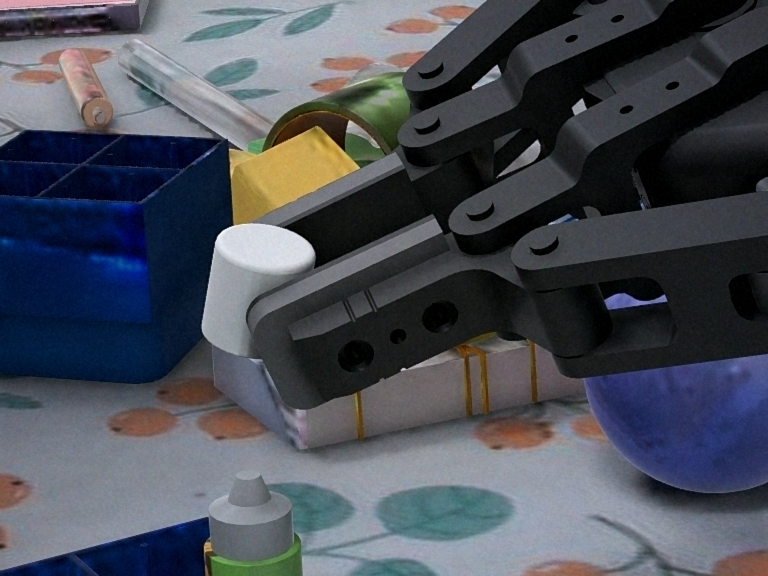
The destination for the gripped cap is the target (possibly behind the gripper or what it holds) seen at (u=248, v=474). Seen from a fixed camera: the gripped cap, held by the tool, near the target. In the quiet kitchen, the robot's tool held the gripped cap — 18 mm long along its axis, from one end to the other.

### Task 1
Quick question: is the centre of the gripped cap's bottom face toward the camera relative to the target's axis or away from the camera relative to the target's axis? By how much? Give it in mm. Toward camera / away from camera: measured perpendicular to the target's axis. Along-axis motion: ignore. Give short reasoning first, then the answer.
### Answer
Bottom at [250, 335], target at [248, 474]
Gap along the axis ≈ 26.0 mm
Pushed straight on, it lands at [258, 468]
Its miss has a component of 5.6 px away from the camera
Scale that way ≈ 2.21 px/mm
Offset = 5.6 / 2.21 = 2.5 mm
Answer: away, 2.5 mm
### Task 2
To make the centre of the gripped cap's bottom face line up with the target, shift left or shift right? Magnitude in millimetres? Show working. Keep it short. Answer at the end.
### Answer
Bottom at [250, 335], target at [248, 474]
Gap along the axis ≈ 26.0 mm
Pushed straight on, it lands at [258, 468]
Its miss has a component of 11.0 px right
Scale that way ≈ 5.51 px/mm
Offset = 11.0 / 5.51 = 2.0 mm
Answer: left, 2.0 mm
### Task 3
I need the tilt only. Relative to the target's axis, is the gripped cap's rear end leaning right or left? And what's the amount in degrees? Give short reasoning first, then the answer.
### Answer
Bottom at [250, 335]
10 mm back along its center line: [259, 286]
If it were straight, that would be at [247, 282]
The difference has a component of 11.5 px right
At about 5.65 px/mm, that's 11.5 / 5.65 = 2.0 mm
Its rear end leans asin(2.0 / 10) = 12° that way, so its bottom points left
Answer: right, 12 degrees
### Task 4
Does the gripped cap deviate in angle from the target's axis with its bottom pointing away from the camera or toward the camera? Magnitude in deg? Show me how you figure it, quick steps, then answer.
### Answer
If it were straight, the gripped cap would be seen about 69° from end-on
It's seen about 62° from end-on
Its rear end leans 69 - 62 = 7° toward the camera, so its bottom points away from the camera
Answer: away, 7 degrees
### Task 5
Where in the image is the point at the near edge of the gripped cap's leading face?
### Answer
[250, 359]
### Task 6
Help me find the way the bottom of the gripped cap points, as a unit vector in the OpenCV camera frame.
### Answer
[-0.17, 0.88, 0.45]
